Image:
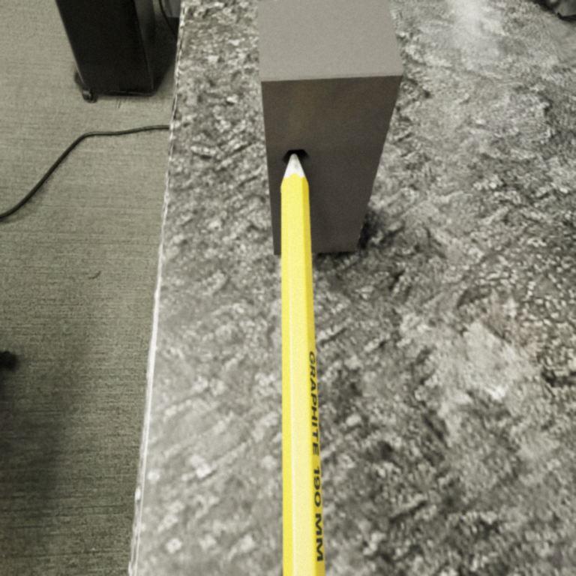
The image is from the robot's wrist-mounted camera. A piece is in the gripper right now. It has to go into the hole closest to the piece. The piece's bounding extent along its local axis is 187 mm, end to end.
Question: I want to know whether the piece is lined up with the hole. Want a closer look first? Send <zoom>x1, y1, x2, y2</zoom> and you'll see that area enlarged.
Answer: <zoom>220, 100, 370, 250</zoom>
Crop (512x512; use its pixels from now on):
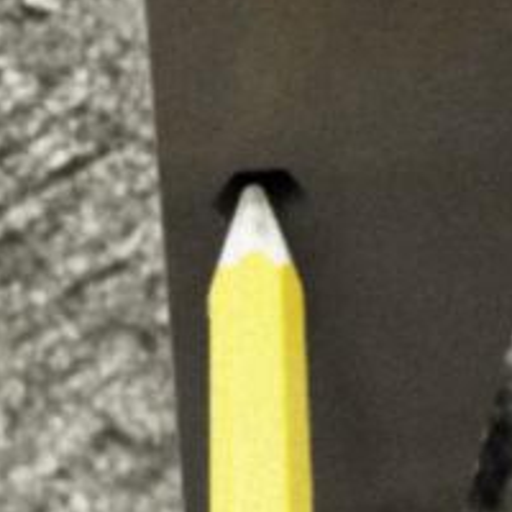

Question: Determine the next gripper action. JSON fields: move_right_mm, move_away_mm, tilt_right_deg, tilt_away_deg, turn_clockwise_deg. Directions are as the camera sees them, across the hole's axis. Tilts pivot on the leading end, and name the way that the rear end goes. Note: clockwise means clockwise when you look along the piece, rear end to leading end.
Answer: {"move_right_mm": 0.6, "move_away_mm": 2.8, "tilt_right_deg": 2, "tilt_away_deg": 3, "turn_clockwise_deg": 0}

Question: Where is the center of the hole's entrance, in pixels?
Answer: [261, 201]

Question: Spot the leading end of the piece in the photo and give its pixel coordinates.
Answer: [253, 189]

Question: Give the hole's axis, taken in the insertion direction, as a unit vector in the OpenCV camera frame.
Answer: [-0.05, -0.91, 0.42]

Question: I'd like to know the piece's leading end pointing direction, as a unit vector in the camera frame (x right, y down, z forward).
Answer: [-0.01, -0.88, 0.47]

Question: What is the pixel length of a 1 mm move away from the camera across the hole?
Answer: 7.8

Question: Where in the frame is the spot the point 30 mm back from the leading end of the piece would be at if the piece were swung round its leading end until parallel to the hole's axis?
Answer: [276, 492]

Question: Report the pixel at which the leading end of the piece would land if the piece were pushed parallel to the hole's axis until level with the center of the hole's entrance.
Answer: [252, 179]
